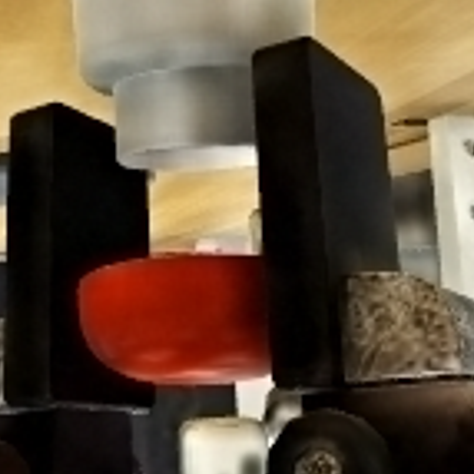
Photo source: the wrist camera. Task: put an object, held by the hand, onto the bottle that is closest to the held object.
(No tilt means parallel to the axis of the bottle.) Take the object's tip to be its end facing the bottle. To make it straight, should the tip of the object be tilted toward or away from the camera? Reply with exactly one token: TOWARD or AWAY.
TOWARD
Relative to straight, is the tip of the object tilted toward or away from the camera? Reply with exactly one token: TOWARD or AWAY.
AWAY
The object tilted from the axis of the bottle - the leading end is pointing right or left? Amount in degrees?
1° right
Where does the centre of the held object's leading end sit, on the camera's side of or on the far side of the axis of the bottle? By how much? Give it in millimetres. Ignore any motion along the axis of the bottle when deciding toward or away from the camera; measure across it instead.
Can't tell exactly from this view: somewhere between 8.0 mm to the camera's side and 5.0 mm to the far side. I'd look again from closer, or from another side.
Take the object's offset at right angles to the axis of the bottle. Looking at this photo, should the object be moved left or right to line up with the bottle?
It should be moved right.
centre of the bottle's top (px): [202, 160]
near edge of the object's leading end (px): [200, 251]
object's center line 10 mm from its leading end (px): [205, 363]
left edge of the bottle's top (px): [115, 165]
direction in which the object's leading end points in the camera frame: [-0.04, -0.94, 0.34]
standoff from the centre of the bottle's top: 15.0 mm
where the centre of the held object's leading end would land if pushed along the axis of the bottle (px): [195, 155]
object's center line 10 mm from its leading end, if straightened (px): [207, 363]
